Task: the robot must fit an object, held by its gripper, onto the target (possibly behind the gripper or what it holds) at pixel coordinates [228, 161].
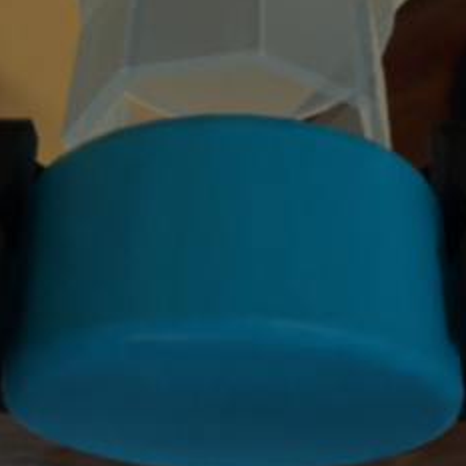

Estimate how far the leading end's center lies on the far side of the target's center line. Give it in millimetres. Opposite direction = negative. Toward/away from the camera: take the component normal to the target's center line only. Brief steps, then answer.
Leading end at [231, 215], target at [228, 161]
Gap along the axis ≈ 3.4 mm
Pushed straight on, it lands at [232, 178]
Its miss has a component of 17.2 px further from the camera
Scale that way ≈ 7.7 px/mm
Offset = 17.2 / 7.7 = 2.2 mm
Answer: 2.2
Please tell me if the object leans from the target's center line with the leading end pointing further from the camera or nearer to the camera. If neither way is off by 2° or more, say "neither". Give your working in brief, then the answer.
Leading end at [231, 215]
10 mm back along its center line: [230, 345]
If it were straight, that would be at [227, 338]
The difference has a component of 8.5 px further from the camera
At about 6.85 px/mm, that's 8.5 / 6.85 = 1.2 mm
Its tail end leans asin(1.2 / 10) = 7° that way, so its leading end points nearer to the camera
Answer: Nearer
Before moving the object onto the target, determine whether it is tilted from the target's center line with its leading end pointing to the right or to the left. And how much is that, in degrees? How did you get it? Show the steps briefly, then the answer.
Leading end at [231, 215]
10 mm back along its center line: [230, 345]
If it were straight, that would be at [227, 338]
The difference has a component of 3.4 px to the right
At about 14.43 px/mm, that's 3.4 / 14.43 = 0.2 mm
Its tail end leans asin(0.2 / 10) = 1° that way, so its leading end points to the left
Answer: 1° left
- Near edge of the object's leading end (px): [236, 105]
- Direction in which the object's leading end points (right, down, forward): [0.03, -0.80, 0.60]
